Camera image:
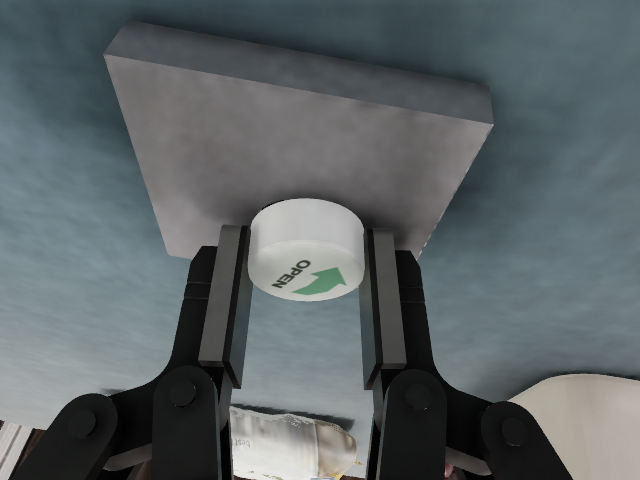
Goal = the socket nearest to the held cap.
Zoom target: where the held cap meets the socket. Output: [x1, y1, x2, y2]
[210, 110, 430, 330]
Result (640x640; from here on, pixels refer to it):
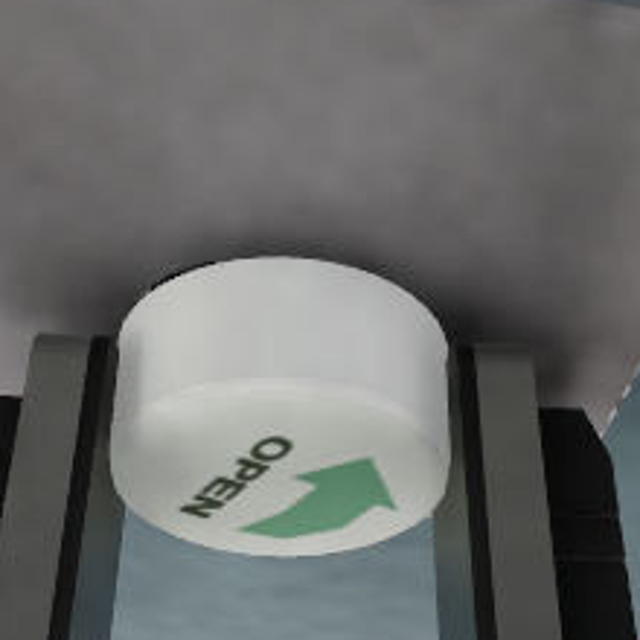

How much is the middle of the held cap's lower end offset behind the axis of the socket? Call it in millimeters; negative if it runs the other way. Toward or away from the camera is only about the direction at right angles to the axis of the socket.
-4

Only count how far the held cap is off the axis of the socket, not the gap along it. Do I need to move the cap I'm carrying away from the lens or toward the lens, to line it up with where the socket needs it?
I need to move it away from the lens.

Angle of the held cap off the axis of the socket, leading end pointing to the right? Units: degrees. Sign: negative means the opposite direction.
-7.2

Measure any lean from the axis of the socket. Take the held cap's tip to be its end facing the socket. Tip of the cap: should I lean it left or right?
Right.
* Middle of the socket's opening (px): (286, 364)
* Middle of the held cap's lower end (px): (283, 359)
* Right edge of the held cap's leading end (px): (444, 372)
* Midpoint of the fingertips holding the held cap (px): (280, 446)
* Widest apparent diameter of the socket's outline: 329 px
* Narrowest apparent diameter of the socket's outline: 187 px
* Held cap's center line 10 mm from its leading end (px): (280, 448)
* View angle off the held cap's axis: 55.5 degrees
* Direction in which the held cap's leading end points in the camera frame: [0.01, -0.83, 0.55]
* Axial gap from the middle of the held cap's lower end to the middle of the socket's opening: 2 mm
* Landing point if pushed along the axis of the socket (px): (286, 342)
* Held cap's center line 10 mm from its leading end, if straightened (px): (267, 446)
